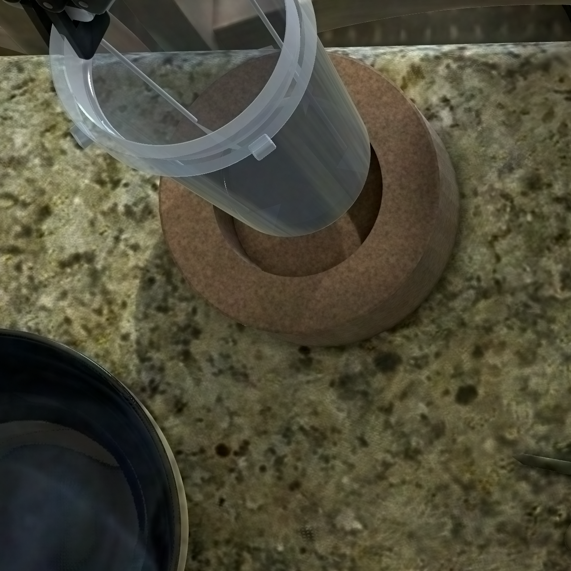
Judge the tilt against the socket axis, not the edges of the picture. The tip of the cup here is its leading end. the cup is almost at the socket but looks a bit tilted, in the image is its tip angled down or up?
its tip is angled down.
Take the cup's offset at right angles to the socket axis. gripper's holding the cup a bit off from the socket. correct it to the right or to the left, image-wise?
to the left
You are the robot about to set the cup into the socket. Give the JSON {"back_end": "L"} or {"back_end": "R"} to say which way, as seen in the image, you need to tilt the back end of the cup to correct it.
{"back_end": "R"}
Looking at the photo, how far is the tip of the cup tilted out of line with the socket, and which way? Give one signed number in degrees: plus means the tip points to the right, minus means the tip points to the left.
3.7°
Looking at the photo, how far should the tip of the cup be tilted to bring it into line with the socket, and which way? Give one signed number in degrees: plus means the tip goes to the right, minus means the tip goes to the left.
-3.7°
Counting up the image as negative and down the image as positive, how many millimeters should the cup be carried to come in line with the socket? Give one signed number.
+11.0 mm
